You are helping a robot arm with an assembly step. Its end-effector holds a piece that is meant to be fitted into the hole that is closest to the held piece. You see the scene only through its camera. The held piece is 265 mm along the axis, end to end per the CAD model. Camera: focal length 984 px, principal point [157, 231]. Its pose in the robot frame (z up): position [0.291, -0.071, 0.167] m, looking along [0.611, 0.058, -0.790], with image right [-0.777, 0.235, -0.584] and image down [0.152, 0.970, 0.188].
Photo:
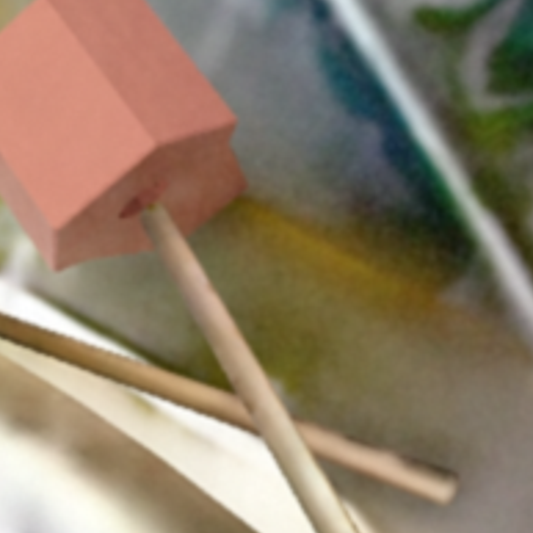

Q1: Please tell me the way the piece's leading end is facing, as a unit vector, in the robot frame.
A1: [0.49, -0.85, -0.21]

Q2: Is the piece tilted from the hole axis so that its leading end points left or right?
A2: right

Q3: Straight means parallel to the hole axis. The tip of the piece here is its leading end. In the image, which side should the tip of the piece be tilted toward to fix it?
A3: Left

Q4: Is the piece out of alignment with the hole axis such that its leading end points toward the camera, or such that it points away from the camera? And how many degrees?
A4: away, 11°

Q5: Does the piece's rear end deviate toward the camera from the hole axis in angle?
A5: yes

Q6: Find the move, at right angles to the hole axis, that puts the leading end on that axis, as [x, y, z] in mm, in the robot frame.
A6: [-0.2, -0.1, 0.2]
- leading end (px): [150, 208]
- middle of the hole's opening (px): [144, 199]
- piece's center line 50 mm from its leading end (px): [311, 488]
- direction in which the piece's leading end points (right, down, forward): [-0.45, -0.79, 0.41]
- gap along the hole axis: 1.7 mm
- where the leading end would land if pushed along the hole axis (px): [143, 200]
